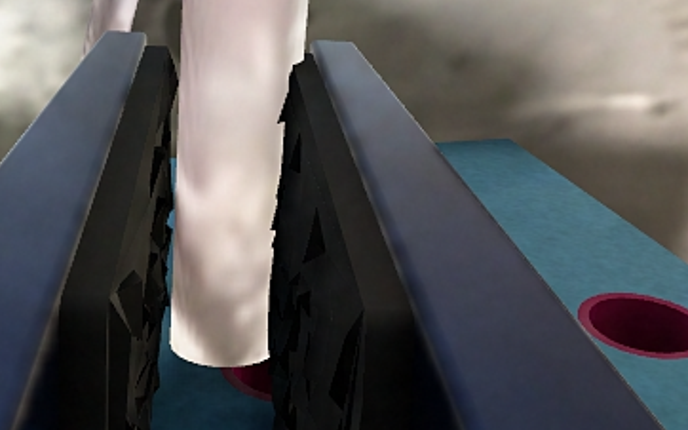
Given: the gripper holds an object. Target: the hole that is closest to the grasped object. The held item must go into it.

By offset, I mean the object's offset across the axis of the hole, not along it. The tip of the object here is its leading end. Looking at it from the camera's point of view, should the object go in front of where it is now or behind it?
behind
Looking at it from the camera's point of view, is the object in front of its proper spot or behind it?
front
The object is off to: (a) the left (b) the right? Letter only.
a
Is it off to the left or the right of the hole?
left
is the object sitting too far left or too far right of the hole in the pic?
too far left
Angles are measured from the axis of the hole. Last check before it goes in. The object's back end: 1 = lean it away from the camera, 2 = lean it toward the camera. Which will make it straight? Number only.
2
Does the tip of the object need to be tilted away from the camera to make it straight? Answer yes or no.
yes
